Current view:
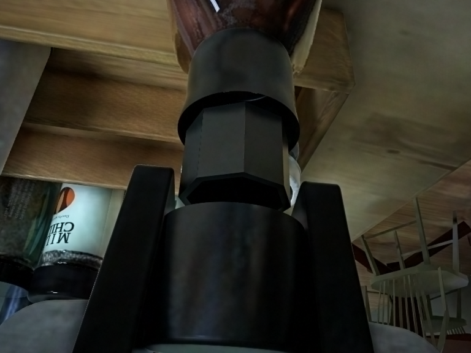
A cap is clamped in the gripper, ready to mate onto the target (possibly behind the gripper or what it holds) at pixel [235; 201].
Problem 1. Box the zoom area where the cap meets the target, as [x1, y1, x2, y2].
[150, 93, 410, 353]
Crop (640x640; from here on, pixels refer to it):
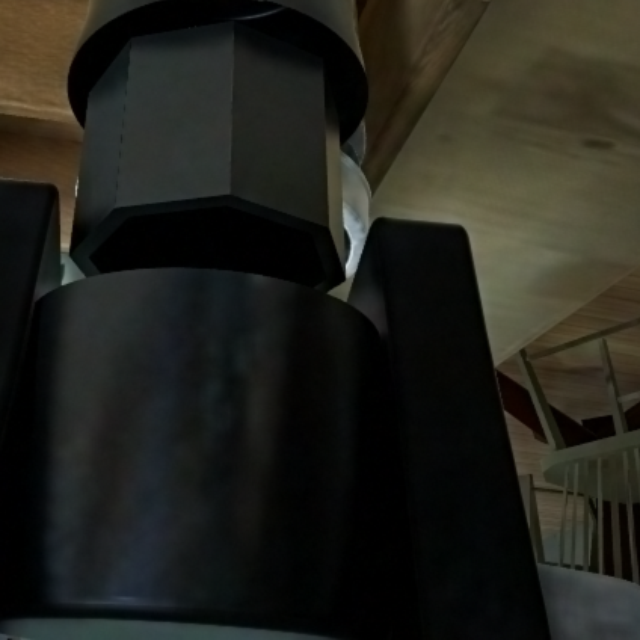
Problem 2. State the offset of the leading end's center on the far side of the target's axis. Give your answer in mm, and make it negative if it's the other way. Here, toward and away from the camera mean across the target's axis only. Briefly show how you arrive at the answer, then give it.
Leading end at (202, 341), target at (208, 268)
Gap along the axis ≈ 6.5 mm
Pushed straight on, it lands at (205, 264)
Its miss has a component of 3.5 px closer to the camera
Scale that way ≈ 6.11 px/mm
Offset = 3.5 / 6.11 = 0.6 mm
=> -0.6
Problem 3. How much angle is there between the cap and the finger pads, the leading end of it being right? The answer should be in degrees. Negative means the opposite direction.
-1
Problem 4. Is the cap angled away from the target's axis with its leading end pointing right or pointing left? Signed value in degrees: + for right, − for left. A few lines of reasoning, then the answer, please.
Leading end at (202, 341)
10 mm back along its center line: (193, 479)
If it were straight, that would be at (196, 477)
The difference has a component of 3.1 px left
At about 14.62 px/mm, that's 3.1 / 14.62 = 0.2 mm
Its tail end leans asin(0.2 / 10) = 1° that way, so its leading end points right
=> 1
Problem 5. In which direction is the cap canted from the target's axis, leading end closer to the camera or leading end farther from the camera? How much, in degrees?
closer, 3°
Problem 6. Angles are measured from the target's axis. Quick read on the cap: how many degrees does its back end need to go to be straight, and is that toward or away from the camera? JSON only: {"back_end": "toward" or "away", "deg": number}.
{"back_end": "toward", "deg": 3}
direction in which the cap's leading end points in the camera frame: [0.06, -0.88, 0.47]
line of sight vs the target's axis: 62°
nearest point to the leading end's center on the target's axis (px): (205, 345)
